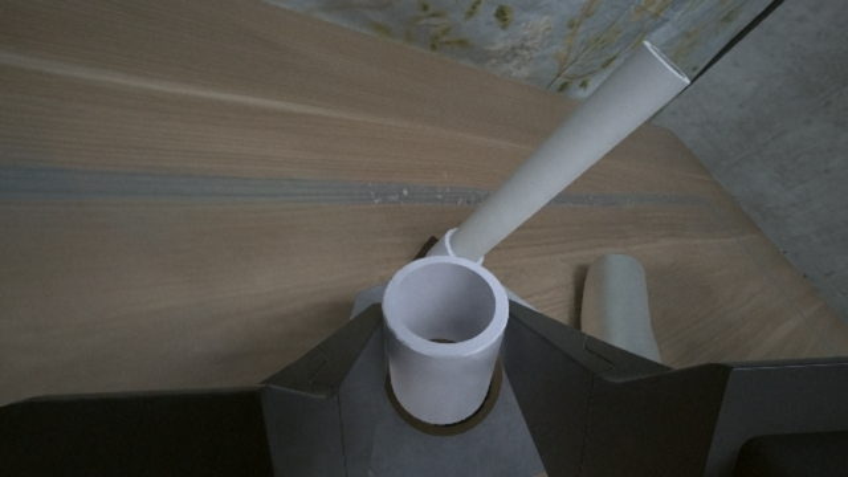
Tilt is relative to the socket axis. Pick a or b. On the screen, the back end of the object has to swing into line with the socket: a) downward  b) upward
a

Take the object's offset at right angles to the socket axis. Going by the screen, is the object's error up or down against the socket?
The error is down on the screen.

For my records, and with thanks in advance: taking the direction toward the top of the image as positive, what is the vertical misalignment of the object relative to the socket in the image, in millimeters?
-2.7 mm

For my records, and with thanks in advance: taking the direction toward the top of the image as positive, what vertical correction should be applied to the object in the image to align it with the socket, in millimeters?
+2.7 mm

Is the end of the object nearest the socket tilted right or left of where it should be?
left

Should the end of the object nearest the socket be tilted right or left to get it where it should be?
right

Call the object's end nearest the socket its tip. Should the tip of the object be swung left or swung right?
It should be swung right.
